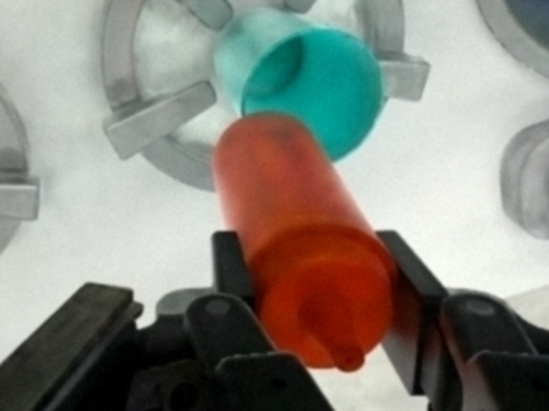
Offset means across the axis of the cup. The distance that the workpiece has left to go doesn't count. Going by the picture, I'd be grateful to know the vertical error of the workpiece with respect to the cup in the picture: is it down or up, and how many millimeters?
Down, 18.6 mm
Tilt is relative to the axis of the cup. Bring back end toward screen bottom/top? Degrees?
Toward screen bottom, 4°
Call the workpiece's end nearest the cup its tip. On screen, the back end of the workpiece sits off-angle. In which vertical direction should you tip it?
Down
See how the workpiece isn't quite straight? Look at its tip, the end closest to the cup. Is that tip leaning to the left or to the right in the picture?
Right
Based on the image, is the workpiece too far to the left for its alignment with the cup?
Yes
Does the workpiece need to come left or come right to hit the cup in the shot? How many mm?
Right, 15.9 mm
